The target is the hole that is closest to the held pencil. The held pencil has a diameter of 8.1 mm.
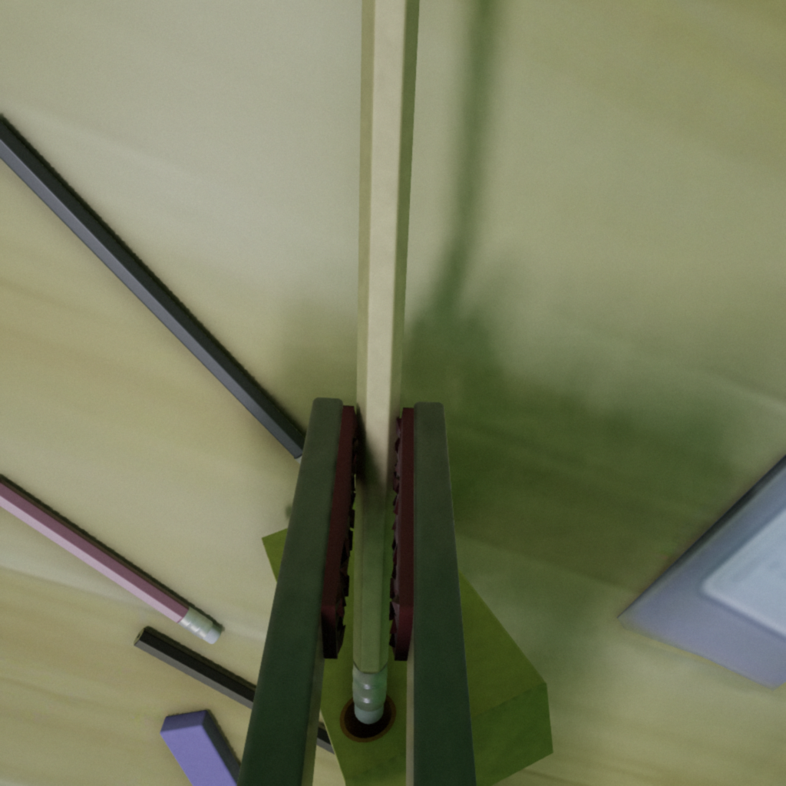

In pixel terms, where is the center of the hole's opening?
[367, 715]
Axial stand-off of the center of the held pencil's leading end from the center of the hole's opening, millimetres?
0.7 mm
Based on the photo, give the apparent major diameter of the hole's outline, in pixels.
50 px
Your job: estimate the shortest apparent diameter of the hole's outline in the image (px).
41 px
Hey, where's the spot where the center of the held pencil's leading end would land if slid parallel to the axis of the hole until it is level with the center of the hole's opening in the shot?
[369, 714]
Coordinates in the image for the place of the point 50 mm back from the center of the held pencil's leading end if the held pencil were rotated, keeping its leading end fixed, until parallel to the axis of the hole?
[323, 553]
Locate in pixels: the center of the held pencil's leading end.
[368, 712]
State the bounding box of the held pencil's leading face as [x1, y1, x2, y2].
[354, 699, 383, 725]
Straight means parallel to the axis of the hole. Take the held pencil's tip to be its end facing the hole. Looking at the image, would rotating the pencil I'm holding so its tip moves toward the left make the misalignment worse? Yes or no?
Yes
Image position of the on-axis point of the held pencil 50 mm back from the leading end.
[373, 550]
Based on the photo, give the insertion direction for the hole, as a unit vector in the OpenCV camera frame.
[0.17, 0.88, 0.44]
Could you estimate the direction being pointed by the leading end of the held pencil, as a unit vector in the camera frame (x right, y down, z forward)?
[-0.04, 0.89, 0.45]
